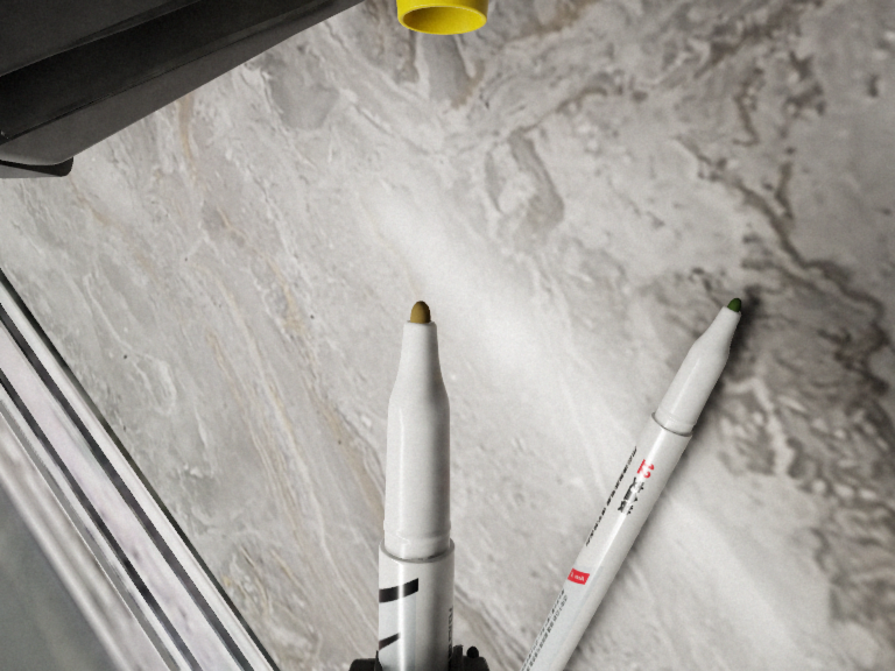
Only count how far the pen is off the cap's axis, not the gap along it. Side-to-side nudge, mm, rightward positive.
2 mm

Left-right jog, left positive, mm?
-2 mm

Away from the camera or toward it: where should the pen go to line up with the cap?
Away from it

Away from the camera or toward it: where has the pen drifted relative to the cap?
Toward it

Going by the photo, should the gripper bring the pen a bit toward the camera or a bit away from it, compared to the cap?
A bit away from the camera, 3 mm.
